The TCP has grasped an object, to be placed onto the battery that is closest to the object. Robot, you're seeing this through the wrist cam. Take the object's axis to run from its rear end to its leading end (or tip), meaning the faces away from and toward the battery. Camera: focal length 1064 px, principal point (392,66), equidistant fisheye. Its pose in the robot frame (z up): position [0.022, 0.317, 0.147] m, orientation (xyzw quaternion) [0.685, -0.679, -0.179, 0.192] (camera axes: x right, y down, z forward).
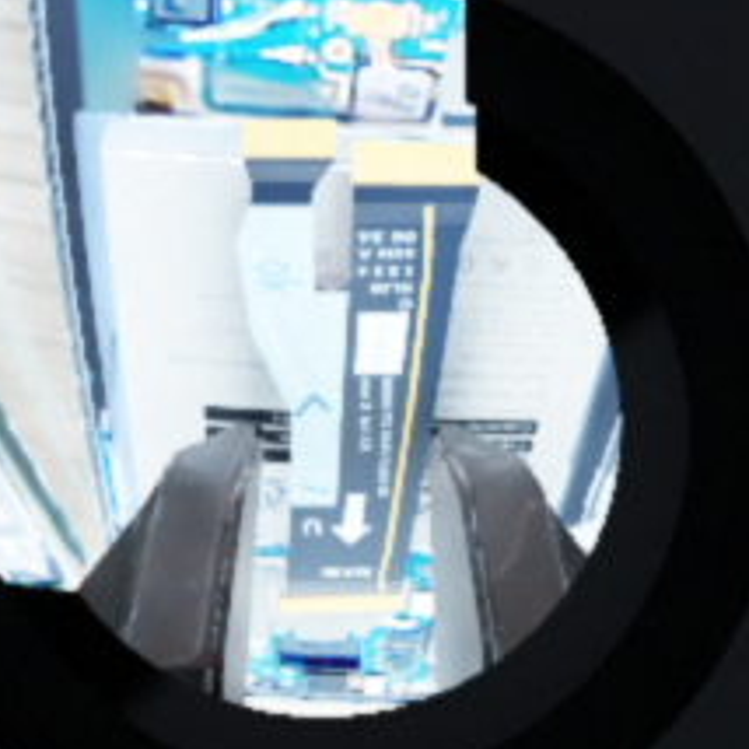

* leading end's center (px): (359,426)
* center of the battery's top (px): (359,387)
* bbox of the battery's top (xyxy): [93, 144, 654, 544]
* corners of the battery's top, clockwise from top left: (93,144), (654,173), (548,544), (144,528)
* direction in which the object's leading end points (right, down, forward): [-0.04, -0.51, 0.86]
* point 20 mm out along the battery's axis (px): (358,517)
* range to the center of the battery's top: 13.4 cm
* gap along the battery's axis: 2.8 mm
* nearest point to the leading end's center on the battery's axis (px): (359,404)
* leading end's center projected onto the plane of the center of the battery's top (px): (359,410)
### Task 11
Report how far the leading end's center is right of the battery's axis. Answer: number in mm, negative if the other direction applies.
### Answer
+0.1
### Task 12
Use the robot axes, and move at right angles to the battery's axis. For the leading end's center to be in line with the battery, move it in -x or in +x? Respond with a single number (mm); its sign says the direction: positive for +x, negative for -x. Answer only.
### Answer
+4.4
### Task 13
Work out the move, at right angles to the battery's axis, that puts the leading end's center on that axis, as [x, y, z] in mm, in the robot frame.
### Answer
[4.4, 0.0, 0.0]
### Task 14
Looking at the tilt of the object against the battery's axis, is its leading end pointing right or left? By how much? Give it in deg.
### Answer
1° left
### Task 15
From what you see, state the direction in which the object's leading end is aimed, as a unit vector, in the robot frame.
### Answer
[0.00, 0.03, -1.00]
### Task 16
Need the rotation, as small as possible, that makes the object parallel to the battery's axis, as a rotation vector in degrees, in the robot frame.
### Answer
[-1, 0, 0]
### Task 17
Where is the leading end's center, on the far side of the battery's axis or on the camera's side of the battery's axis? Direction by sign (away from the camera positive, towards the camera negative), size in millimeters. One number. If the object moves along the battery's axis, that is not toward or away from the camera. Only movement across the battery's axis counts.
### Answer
+4.4
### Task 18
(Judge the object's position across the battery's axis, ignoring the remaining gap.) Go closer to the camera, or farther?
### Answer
Closer.
